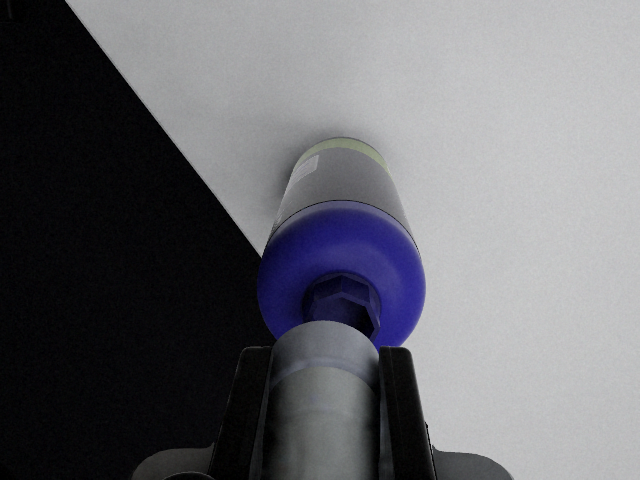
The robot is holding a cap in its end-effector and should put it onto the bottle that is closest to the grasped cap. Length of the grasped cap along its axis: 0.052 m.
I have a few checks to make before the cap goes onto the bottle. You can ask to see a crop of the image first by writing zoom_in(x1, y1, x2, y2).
zoom_in(190, 190, 470, 470)
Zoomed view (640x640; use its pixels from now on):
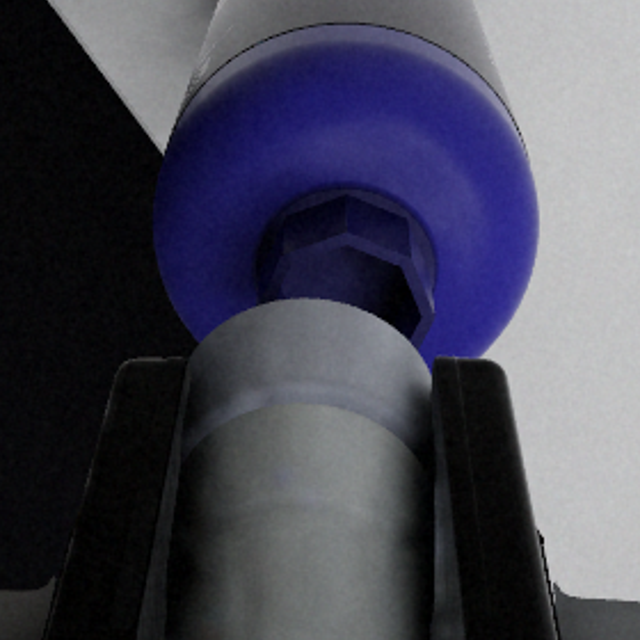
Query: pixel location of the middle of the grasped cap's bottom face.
(306, 407)
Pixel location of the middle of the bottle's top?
(344, 313)
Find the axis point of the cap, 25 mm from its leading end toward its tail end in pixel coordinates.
(299, 594)
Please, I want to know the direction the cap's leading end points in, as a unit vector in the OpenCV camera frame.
[0.03, -0.40, 0.92]
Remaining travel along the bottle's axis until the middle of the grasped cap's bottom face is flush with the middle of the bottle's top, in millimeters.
20.6 mm
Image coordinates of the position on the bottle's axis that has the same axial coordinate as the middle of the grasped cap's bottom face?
(344, 412)
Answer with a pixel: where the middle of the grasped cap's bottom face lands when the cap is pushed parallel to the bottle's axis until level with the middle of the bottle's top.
(311, 309)
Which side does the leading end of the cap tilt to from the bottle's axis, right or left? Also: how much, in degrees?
Left, 0.3°
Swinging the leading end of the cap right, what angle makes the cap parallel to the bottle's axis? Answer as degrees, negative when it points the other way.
0.3
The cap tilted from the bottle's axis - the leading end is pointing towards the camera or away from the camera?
Towards
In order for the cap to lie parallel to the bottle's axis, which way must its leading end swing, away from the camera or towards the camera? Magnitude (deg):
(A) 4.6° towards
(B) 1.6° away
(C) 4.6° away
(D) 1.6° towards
C
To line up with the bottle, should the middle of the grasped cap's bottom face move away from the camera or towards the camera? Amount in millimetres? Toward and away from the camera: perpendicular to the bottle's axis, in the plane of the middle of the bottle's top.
Away, 0.5 mm
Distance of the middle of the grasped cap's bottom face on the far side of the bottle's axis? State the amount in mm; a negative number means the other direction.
-0.5
